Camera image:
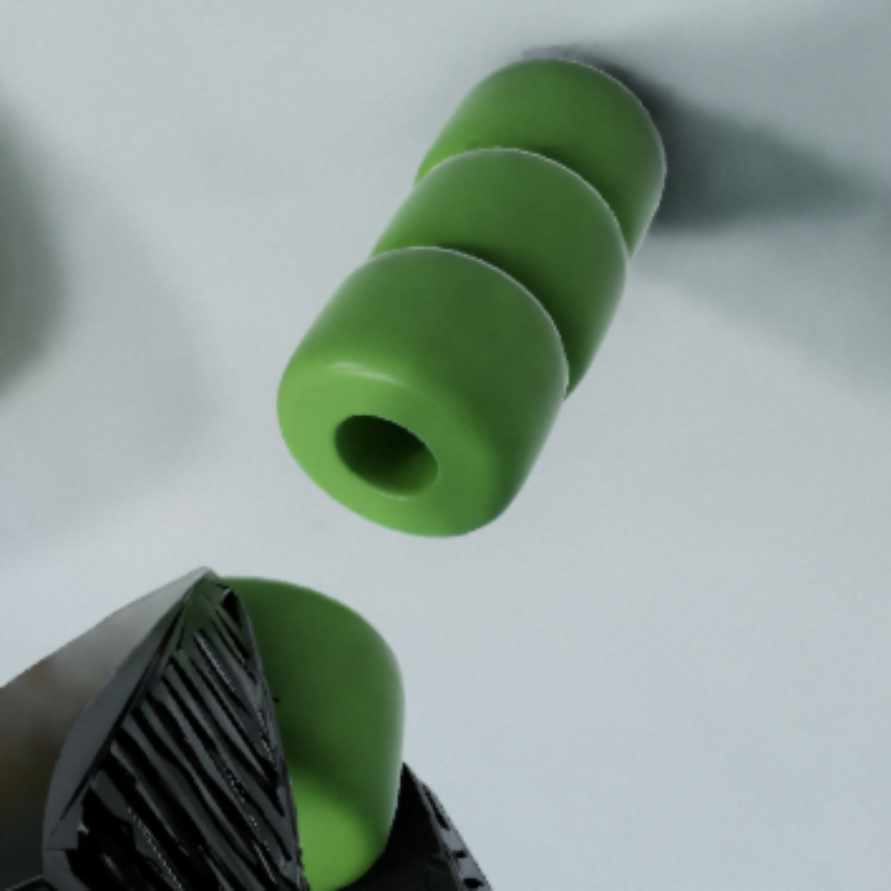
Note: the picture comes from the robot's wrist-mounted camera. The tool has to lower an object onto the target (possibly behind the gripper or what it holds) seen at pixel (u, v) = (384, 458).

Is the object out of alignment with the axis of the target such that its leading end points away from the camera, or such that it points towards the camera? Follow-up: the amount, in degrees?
10° away

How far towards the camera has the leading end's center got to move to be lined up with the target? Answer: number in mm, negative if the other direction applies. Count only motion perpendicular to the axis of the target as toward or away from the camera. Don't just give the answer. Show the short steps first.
Leading end at (262, 655), target at (384, 458)
Gap along the axis ≈ 26.5 mm
Pushed straight on, it lands at (378, 457)
Its miss has a component of 2.8 px away from the camera
Scale that way ≈ 5.65 px/mm
Offset = 2.8 / 5.65 = 0.5 mm
Answer: +0.5

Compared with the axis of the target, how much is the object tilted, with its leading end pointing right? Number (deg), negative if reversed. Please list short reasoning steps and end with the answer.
Leading end at (262, 655)
10 mm back along its center line: (245, 745)
If it were straight, that would be at (212, 740)
The difference has a component of 31.2 px right
At about 11.06 px/mm, that's 31.2 / 11.06 = 2.8 mm
Its rear end leans asin(2.8 / 10) = 16° that way, so its leading end points left
Answer: -16

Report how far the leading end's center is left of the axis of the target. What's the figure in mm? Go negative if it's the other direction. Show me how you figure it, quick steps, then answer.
Leading end at (262, 655), target at (384, 458)
Gap along the axis ≈ 26.5 mm
Pushed straight on, it lands at (378, 457)
Its miss has a component of 6.4 px left
Scale that way ≈ 9.65 px/mm
Offset = 6.4 / 9.65 = 0.7 mm
Answer: +0.7
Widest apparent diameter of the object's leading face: 281 px
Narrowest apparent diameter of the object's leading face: 159 px
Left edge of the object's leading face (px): (127, 614)
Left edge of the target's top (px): (276, 395)
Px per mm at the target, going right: 9.7
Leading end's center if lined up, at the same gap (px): (269, 656)
